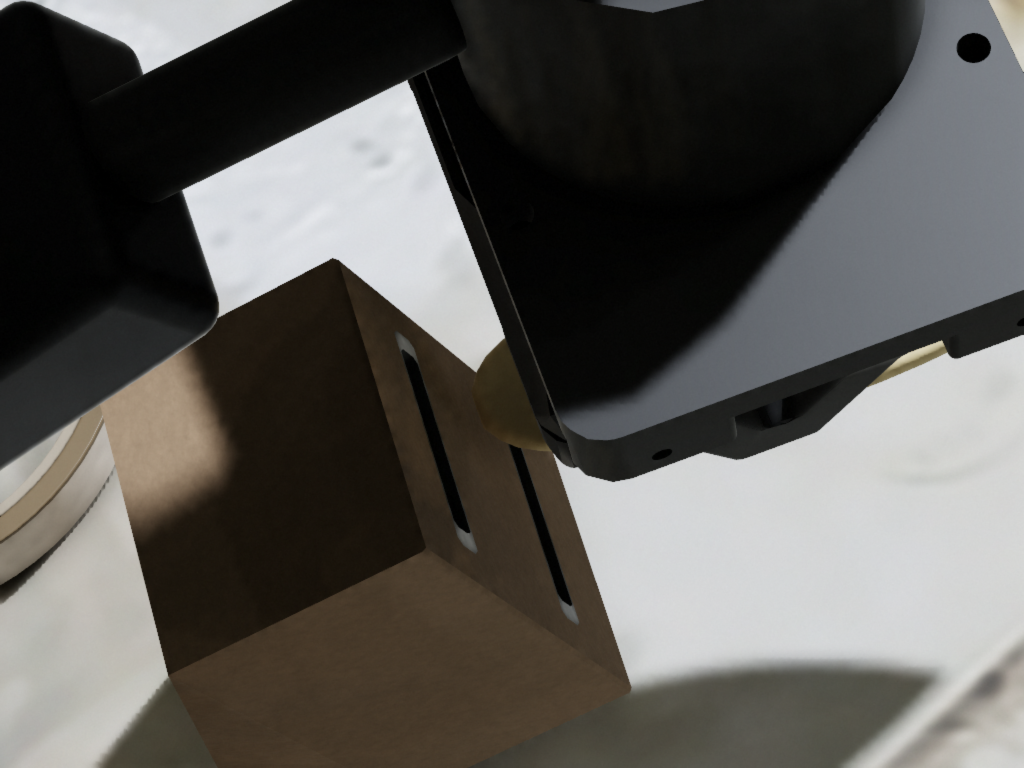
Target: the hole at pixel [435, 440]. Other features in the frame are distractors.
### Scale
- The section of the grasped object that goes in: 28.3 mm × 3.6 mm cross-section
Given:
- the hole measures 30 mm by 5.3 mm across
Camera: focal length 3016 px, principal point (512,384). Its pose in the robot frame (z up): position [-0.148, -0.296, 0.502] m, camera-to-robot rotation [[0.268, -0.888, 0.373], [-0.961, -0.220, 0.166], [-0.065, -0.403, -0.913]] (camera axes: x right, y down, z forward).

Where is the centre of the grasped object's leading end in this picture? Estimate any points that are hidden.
(477,409)

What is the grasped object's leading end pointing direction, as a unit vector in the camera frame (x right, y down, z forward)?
[-0.95, 0.31, -0.08]

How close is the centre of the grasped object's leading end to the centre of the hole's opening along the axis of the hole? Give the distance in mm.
2.7 mm

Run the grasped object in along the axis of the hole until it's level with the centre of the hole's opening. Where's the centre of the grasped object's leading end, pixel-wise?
(461,417)

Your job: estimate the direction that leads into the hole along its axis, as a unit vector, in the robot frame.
[-0.52, 0.78, -0.35]

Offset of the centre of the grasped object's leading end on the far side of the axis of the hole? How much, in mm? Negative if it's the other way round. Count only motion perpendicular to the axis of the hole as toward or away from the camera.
17.8

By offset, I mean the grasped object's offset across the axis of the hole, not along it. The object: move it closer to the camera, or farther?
Closer

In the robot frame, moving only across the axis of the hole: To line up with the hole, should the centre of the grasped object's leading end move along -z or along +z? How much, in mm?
14.7 mm +z

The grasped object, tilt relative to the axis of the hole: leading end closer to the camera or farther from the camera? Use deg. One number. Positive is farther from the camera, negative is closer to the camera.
-19

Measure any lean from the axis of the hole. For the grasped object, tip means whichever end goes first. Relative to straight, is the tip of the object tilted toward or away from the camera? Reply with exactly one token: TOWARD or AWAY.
TOWARD

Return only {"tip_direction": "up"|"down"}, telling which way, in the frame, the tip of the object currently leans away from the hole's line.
{"tip_direction": "up"}

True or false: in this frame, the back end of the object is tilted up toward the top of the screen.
False

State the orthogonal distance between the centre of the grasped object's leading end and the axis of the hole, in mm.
17.9
